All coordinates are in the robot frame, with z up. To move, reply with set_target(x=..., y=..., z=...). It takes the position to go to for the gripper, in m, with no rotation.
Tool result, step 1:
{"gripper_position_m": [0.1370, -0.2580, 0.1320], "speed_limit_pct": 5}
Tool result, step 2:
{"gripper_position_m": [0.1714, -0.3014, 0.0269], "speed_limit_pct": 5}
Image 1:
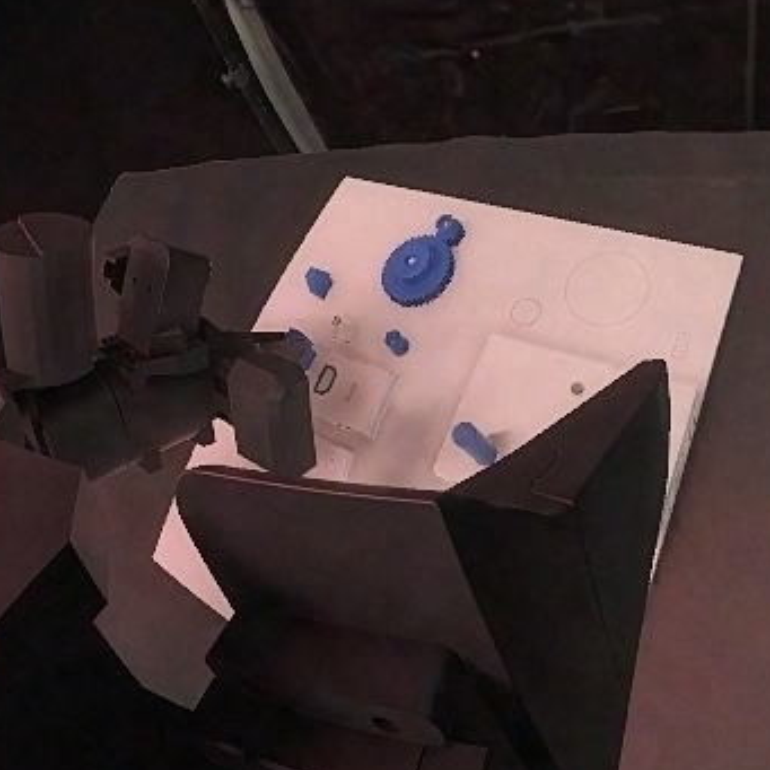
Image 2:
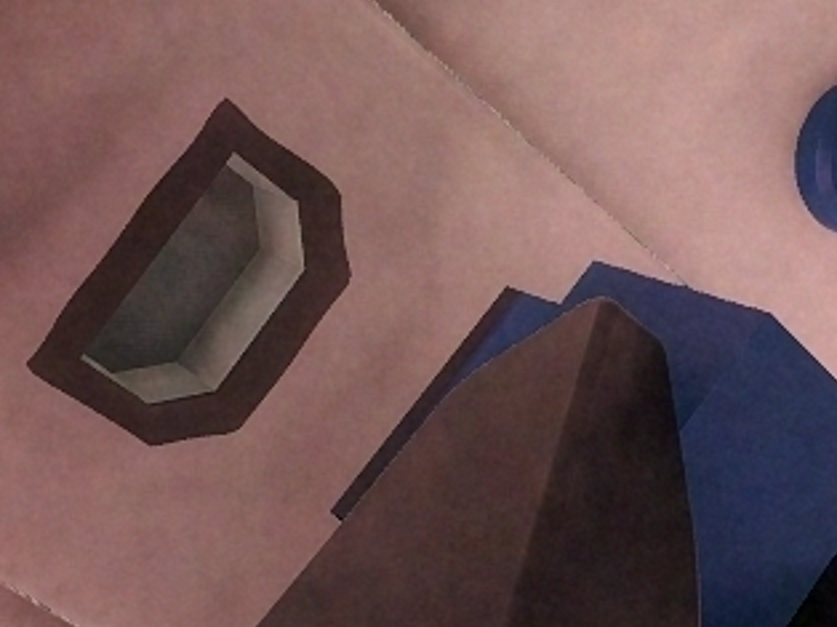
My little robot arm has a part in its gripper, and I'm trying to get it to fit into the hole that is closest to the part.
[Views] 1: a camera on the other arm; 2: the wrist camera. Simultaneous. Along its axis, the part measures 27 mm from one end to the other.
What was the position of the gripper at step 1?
[0.1370, -0.2580, 0.1320]
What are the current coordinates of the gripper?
[0.1714, -0.3014, 0.0269]
